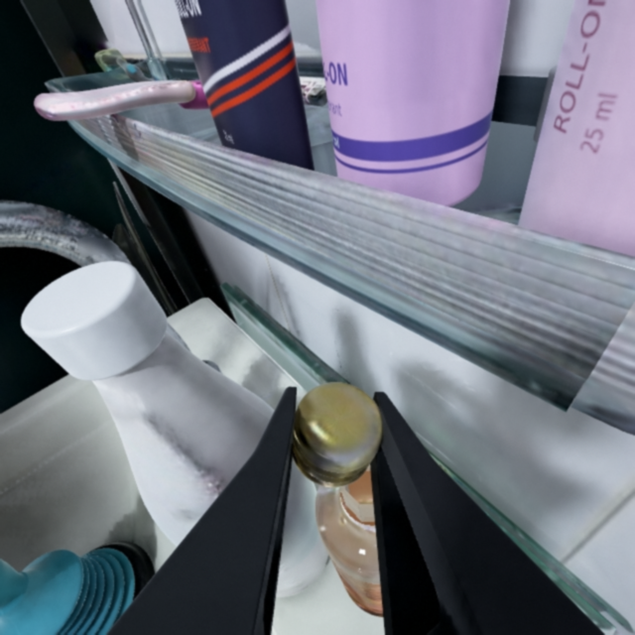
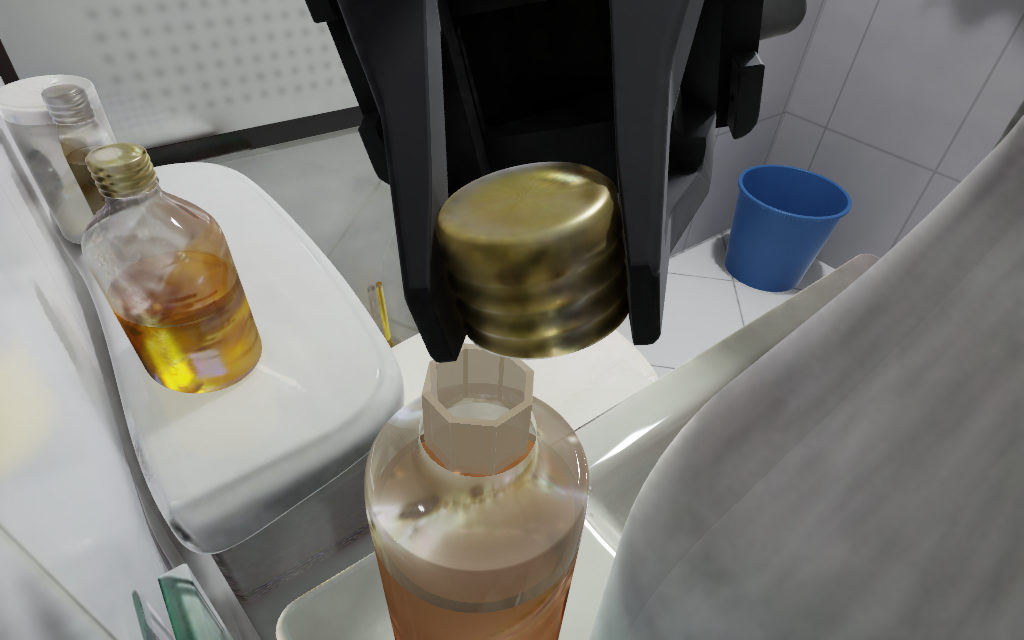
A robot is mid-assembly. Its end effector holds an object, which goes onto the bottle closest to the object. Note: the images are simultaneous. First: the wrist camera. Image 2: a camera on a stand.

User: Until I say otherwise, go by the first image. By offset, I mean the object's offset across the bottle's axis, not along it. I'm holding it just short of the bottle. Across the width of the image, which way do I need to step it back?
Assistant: To the right.
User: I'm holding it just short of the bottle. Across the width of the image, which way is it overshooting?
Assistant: To the left.
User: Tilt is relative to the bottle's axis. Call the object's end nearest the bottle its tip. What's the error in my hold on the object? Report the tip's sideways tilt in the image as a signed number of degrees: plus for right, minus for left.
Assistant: -14°
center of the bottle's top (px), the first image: (368, 478)
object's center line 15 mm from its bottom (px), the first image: (337, 423)
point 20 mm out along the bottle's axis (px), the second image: (482, 296)
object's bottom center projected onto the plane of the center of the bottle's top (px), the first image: (339, 471)
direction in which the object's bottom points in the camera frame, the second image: [0.20, 0.79, 0.58]
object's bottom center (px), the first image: (331, 443)
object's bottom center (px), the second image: (545, 303)
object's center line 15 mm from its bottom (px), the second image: (528, 215)
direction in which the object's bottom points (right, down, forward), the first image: [-0.09, 0.66, 0.74]
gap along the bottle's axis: 22 mm
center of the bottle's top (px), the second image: (479, 382)
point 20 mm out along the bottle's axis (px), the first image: (363, 452)
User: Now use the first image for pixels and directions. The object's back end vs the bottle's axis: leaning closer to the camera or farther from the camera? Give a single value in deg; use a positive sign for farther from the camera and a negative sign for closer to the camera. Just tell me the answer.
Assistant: -7
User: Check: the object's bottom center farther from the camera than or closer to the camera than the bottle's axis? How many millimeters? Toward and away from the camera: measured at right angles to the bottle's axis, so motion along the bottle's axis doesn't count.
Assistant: farther, 4 mm
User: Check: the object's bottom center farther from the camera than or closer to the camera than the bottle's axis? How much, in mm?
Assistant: farther, 4 mm
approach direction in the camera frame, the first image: [0.16, 0.71, 0.69]
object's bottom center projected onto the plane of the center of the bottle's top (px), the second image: (534, 398)
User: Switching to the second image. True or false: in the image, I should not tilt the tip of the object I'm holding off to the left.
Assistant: False
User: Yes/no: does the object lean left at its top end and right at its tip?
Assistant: yes
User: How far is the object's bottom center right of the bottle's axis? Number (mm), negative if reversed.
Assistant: +10
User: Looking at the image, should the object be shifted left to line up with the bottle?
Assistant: Yes
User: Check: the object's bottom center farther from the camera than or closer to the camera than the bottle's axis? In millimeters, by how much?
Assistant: closer, 3 mm
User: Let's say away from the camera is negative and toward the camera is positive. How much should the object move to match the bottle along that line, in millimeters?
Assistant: -3 mm
